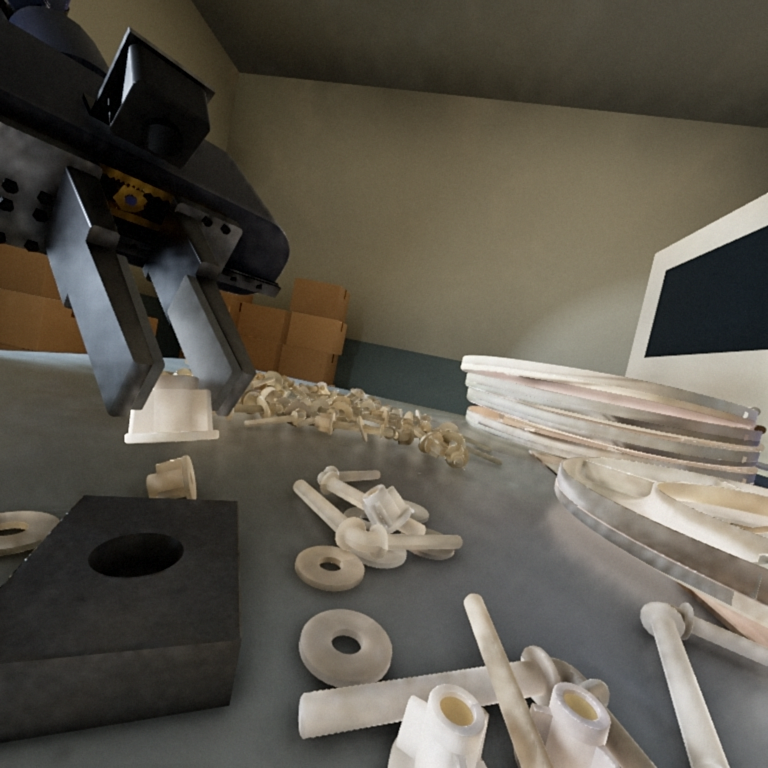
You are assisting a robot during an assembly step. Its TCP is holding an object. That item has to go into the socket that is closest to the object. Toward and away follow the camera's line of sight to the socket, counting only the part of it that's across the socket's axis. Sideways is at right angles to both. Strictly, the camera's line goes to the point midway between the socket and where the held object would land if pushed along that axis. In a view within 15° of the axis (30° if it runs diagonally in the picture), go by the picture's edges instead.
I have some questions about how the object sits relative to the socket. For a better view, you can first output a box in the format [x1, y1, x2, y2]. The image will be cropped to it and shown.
[0, 280, 370, 650]
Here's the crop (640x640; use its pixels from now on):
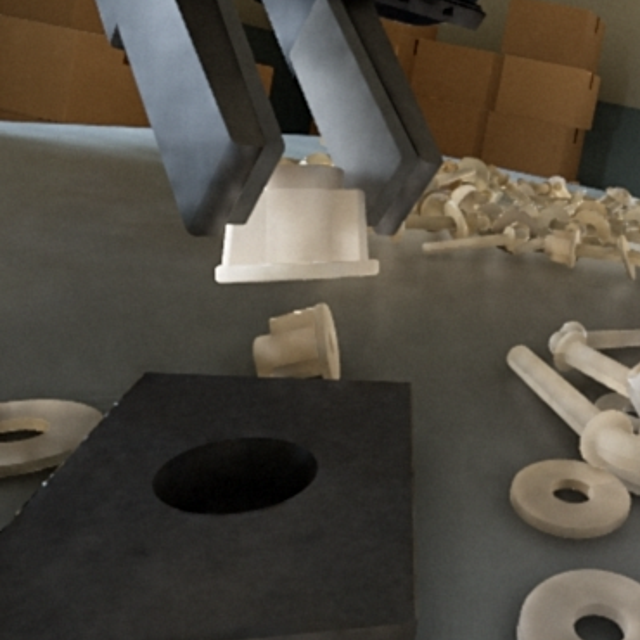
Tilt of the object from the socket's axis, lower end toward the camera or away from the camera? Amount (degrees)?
Toward, 15°
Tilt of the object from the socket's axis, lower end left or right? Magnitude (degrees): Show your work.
Lower end at [301, 277]
10 mm back along its center line: [302, 218]
If it were straight, that would be at [311, 219]
The difference has a component of 8.8 px left
At about 6.73 px/mm, that's 8.8 / 6.73 = 1.3 mm
Its tail end leans asin(1.3 / 10) = 7° that way, so its lower end points right
=> Right, 7°
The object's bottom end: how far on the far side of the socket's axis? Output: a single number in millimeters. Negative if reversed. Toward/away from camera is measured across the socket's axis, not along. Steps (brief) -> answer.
Lower end at [301, 277], socket at [240, 472]
Gap along the axis ≈ 37.8 mm
Pushed straight in, it lands at [265, 490]
Its miss has a component of 20.0 px toward the camera
Scale that way ≈ 3.24 px/mm
Offset = 20.0 / 3.24 = 6.2 mm
=> -6.2
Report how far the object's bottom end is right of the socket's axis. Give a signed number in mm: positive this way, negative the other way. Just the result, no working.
4.3
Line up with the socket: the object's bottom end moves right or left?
Left
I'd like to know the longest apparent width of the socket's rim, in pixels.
166 px
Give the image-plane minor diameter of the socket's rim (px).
74 px
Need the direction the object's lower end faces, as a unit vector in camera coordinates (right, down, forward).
[0.04, 0.99, -0.10]
